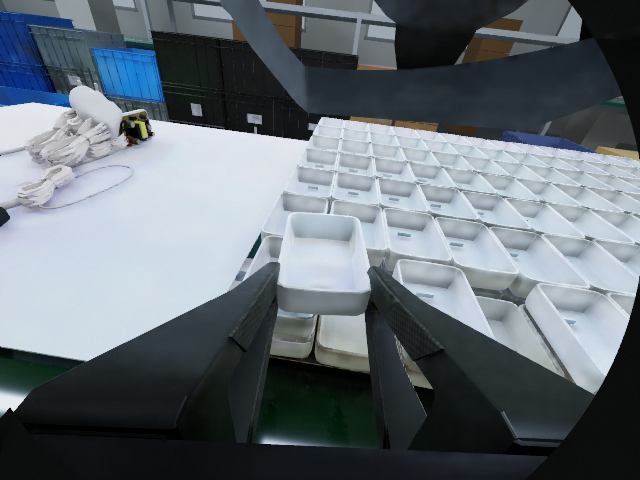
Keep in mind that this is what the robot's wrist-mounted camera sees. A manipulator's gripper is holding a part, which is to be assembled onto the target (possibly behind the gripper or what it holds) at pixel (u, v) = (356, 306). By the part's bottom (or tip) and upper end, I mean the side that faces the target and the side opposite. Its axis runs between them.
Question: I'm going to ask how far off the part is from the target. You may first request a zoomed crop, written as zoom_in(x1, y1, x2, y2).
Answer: zoom_in(140, 140, 460, 460)
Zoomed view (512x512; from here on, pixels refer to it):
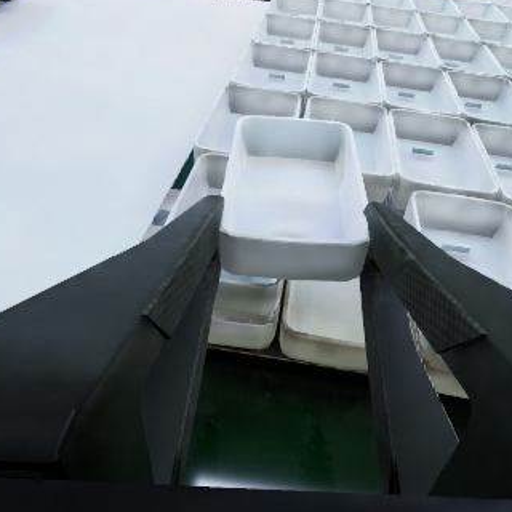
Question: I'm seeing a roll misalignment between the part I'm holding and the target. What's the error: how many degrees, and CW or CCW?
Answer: 6° CCW
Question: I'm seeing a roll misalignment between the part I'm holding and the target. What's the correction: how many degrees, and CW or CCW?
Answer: 6° CW
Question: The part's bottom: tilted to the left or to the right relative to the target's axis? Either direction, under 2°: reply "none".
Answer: none
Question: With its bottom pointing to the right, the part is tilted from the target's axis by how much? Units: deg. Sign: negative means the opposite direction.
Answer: 1
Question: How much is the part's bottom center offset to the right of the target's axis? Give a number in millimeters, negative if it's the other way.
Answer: -21.4
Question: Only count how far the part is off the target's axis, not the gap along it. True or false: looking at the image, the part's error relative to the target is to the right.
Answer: False
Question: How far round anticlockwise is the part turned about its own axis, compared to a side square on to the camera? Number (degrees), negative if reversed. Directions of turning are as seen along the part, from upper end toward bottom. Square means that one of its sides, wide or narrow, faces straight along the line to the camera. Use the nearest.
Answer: 4
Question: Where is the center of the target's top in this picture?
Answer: (345, 265)
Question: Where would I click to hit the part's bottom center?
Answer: (290, 212)
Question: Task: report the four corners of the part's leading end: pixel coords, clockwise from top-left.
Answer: (243, 159), (336, 165), (354, 287), (223, 279)
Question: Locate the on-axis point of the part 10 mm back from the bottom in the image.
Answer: (292, 188)
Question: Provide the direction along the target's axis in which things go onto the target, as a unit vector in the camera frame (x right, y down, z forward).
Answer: [-0.10, 0.81, 0.58]
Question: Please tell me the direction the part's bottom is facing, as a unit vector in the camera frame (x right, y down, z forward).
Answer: [-0.08, 0.82, 0.57]
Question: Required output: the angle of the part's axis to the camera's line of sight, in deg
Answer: 48
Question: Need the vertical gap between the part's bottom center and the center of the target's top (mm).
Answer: 22.5
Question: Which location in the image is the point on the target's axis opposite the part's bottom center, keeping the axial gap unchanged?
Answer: (358, 218)
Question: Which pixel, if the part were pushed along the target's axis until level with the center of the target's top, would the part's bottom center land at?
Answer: (283, 261)
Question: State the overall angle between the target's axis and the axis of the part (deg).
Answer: 1
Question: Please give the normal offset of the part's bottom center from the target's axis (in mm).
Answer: 21.8
